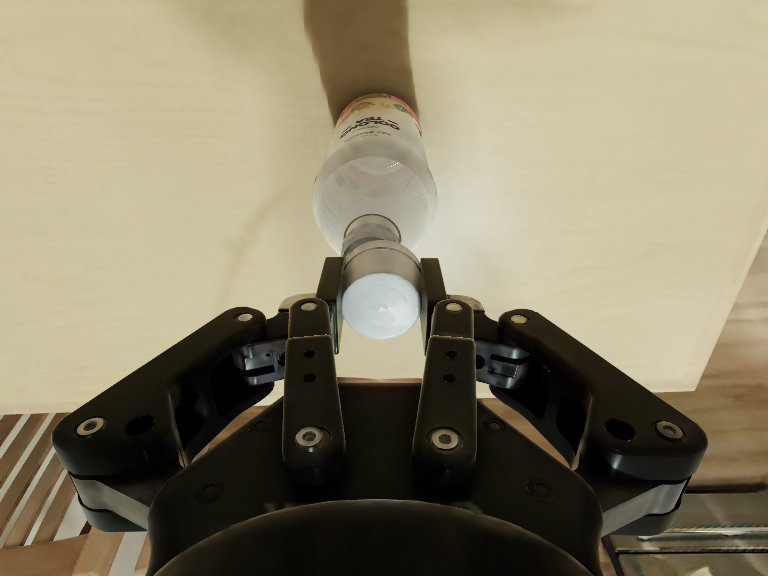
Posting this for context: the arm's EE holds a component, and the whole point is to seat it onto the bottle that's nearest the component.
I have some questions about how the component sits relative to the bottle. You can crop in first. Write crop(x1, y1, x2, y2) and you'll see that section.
crop(320, 210, 450, 340)
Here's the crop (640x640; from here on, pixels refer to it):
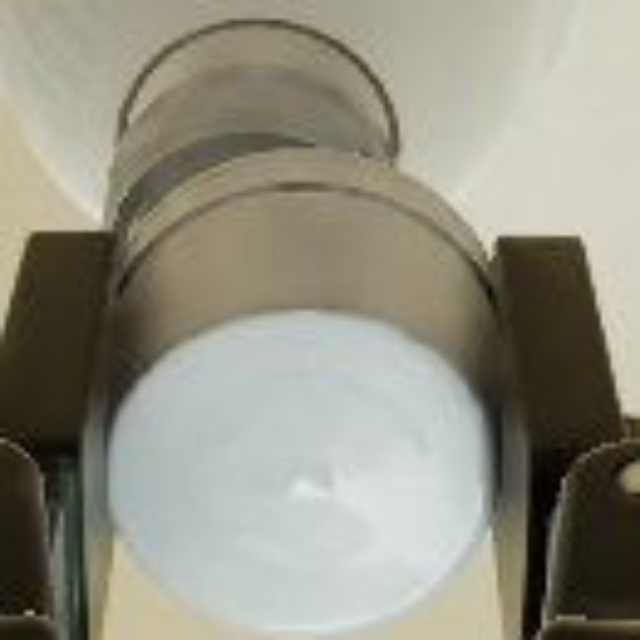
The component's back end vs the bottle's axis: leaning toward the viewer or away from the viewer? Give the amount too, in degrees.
toward, 3°
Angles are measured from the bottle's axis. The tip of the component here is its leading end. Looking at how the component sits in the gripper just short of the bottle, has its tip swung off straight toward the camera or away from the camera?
Its tip has swung 3° away from the camera.
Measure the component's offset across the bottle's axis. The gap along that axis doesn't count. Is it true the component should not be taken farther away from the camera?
No
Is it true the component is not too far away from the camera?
Yes
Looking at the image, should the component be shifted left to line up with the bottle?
Yes
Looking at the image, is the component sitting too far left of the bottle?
No
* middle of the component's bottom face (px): (305, 329)
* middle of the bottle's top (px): (252, 261)
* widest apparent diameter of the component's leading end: 400 px
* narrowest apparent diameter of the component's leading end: 348 px
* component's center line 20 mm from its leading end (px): (302, 460)
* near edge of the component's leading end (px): (313, 146)
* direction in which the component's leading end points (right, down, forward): [0.01, -0.51, 0.86]
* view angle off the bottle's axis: 30°
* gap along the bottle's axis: 11.9 mm
